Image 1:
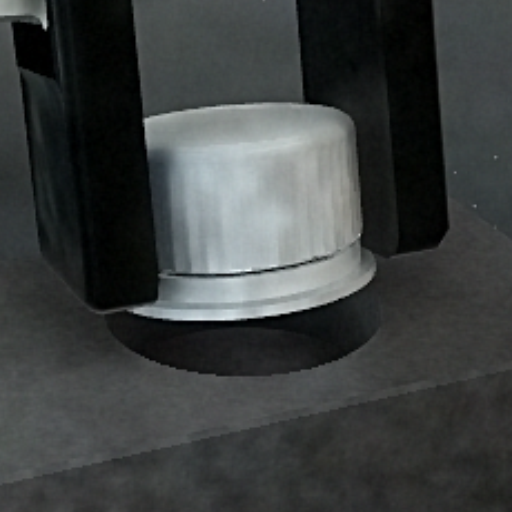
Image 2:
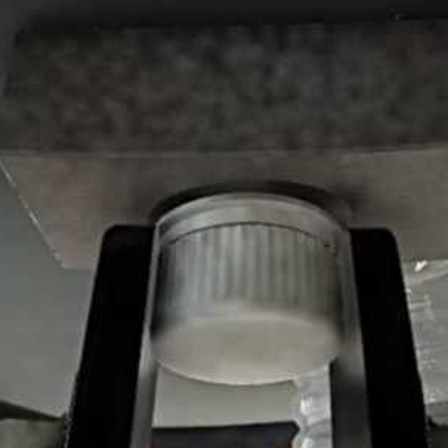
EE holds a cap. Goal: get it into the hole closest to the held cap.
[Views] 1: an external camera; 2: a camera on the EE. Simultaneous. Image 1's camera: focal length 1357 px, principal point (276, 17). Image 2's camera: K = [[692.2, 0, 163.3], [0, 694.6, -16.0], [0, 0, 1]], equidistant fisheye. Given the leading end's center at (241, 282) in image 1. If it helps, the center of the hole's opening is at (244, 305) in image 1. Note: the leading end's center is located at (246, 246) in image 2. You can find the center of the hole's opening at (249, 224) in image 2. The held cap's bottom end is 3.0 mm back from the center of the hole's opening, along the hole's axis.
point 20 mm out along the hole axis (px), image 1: (244, 121)
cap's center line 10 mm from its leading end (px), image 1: (233, 185)
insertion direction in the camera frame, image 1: [-0.01, 0.97, 0.25]
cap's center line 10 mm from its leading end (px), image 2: (245, 309)
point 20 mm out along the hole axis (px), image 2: (250, 363)
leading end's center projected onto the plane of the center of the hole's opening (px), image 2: (245, 226)
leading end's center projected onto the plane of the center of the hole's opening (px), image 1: (241, 309)
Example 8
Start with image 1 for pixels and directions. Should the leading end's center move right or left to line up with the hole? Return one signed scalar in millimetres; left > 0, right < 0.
0
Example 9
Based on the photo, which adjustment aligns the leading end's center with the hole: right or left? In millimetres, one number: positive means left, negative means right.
0
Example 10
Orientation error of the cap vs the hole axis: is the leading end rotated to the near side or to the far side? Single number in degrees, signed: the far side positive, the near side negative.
-9
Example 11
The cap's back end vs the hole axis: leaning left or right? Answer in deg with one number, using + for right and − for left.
-5
